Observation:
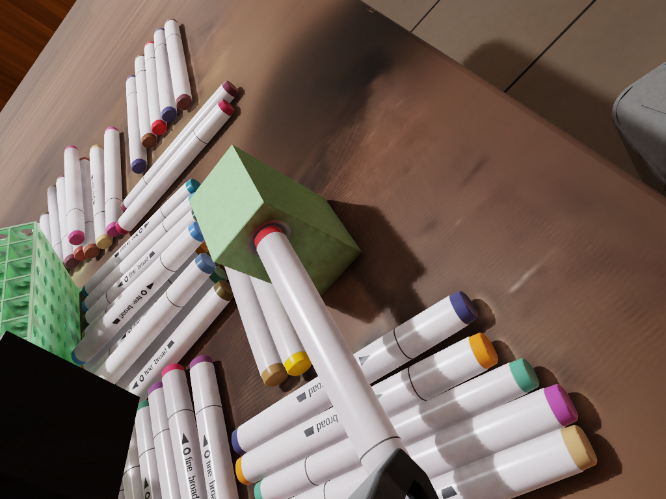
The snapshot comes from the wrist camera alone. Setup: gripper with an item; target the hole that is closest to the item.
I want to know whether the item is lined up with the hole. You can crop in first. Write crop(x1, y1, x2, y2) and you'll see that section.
crop(200, 180, 330, 310)
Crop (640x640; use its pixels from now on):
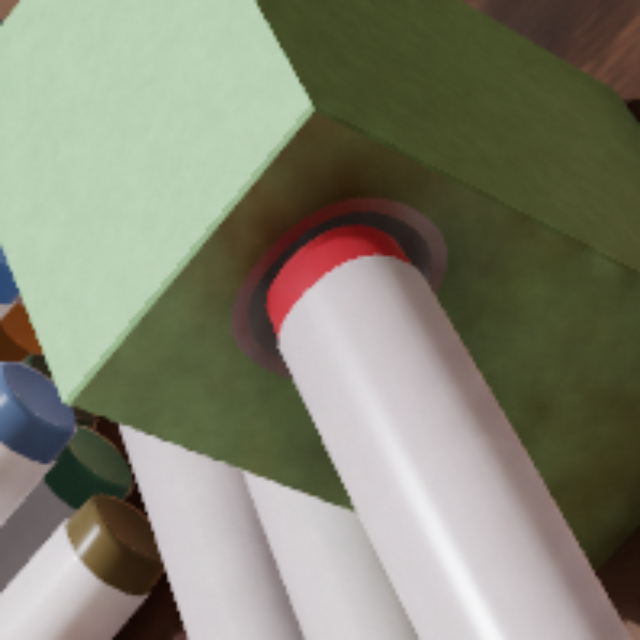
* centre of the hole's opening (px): (340, 290)
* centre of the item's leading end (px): (331, 275)
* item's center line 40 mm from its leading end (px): (491, 576)
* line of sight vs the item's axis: 49°
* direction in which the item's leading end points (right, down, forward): [-0.43, -0.68, 0.59]
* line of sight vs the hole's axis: 43°
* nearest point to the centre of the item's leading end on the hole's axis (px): (346, 301)
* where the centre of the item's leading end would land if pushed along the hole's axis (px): (325, 264)
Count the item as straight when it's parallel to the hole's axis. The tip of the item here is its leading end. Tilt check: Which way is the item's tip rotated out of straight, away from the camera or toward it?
The tip is rotated 6° toward the camera.
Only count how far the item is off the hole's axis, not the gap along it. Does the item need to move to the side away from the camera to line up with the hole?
Yes
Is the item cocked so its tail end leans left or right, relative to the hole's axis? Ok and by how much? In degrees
0°
